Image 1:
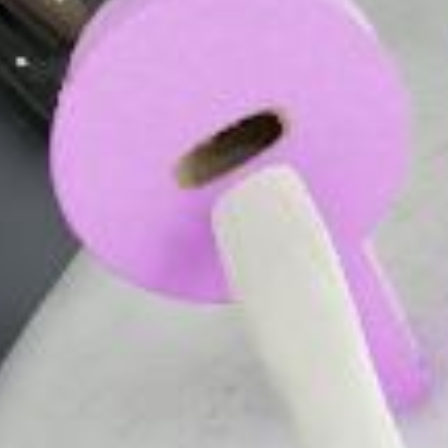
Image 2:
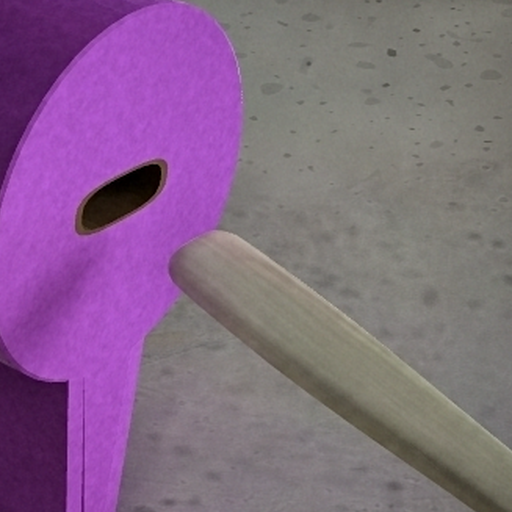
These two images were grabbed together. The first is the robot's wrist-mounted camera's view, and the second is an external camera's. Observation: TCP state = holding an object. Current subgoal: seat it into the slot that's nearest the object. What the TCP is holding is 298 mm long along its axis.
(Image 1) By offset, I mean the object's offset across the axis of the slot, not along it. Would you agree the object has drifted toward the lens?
No
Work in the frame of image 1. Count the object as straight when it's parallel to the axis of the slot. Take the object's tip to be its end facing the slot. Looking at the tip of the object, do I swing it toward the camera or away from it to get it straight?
Away
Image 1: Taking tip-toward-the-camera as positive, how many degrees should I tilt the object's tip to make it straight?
-14 degrees
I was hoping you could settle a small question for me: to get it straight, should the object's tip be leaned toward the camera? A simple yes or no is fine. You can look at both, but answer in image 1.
No
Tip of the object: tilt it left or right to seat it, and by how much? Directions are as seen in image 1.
Right by 5°
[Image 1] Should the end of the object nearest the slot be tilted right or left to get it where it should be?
right
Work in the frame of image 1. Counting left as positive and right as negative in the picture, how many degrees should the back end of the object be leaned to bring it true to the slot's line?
5°
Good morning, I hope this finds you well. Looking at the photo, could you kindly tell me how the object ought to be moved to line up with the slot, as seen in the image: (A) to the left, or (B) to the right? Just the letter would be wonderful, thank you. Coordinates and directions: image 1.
A
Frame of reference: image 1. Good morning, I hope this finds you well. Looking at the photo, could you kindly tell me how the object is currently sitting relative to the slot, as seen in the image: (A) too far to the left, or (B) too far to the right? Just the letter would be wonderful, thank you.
B
